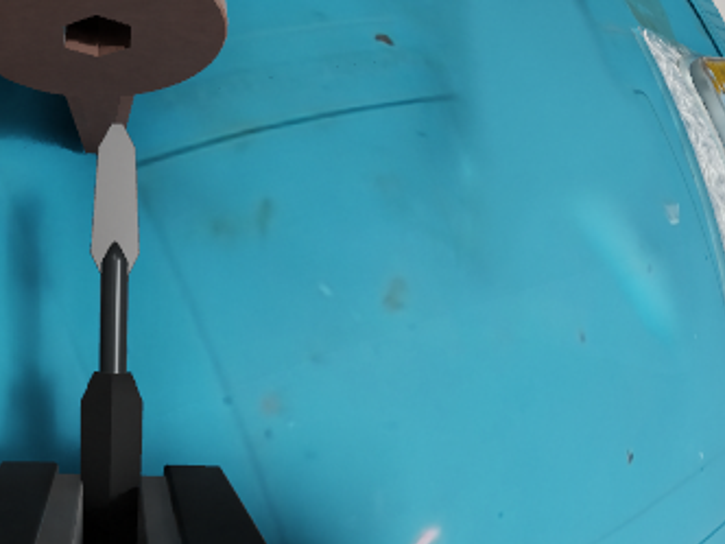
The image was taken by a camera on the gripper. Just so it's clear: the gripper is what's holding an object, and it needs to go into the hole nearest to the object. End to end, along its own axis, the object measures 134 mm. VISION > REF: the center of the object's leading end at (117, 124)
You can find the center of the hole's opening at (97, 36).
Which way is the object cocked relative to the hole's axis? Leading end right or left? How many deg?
0.5° right
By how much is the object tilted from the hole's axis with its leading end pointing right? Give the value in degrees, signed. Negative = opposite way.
0.5
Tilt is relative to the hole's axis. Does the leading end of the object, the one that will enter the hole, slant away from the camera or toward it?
toward
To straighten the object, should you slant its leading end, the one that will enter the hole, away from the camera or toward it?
away
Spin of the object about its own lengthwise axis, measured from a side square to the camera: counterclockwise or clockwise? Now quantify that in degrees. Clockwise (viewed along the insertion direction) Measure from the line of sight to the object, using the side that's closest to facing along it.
0.5° counterclockwise
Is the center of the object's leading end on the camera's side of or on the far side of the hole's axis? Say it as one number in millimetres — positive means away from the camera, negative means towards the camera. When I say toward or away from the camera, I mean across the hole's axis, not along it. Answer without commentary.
0.4
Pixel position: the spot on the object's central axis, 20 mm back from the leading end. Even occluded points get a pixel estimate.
(114, 298)
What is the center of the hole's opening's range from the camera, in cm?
7.3 cm
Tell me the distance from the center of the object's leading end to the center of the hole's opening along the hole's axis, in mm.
12.6
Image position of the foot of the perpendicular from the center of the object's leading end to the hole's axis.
(95, 122)
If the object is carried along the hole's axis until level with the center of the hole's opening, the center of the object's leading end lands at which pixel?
(117, 39)
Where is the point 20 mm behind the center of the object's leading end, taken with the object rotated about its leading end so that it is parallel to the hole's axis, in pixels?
(116, 294)
